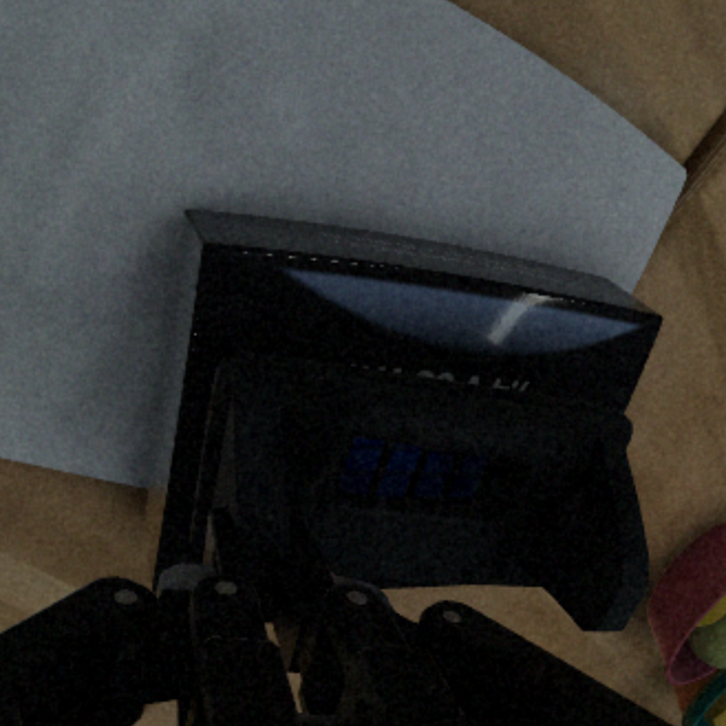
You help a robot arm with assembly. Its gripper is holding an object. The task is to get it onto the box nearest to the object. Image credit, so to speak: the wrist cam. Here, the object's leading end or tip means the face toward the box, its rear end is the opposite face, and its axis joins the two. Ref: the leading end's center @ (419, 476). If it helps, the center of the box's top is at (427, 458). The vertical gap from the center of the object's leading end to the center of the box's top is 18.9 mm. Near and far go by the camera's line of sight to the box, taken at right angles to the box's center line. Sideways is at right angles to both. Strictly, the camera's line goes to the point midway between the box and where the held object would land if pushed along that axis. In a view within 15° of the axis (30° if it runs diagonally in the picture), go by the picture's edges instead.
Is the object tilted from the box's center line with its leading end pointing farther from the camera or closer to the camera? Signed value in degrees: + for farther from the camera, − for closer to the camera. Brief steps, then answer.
If it were straight, the object would be seen about 46° from end-on
It's seen about 40° from end-on
Its rear end leans 46 - 40 = 6° closer to the camera, so its leading end points farther from the camera
Final answer: 6
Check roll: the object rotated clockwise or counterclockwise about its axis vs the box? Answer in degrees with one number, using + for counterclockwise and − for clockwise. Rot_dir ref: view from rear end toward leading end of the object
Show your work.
Across its leading end, its midline runs from (199, 452) to (589, 495)
Matched to the box, that would run from (199, 453) to (590, 494)
So it's rolled about 0°
Final answer: 0
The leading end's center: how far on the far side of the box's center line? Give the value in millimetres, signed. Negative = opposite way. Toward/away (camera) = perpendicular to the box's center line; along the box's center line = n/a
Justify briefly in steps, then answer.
Leading end at (419, 476), box at (427, 458)
Gap along the axis ≈ 18.9 mm
Pushed straight on, it lands at (397, 441)
Its miss has a component of 30.9 px closer to the camera
Scale that way ≈ 2.18 px/mm
Offset = 30.9 / 2.18 = 14.2 mm
Final answer: -14.2
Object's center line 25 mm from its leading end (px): (445, 528)
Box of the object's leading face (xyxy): [183, 344, 630, 572]
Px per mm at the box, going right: 2.9
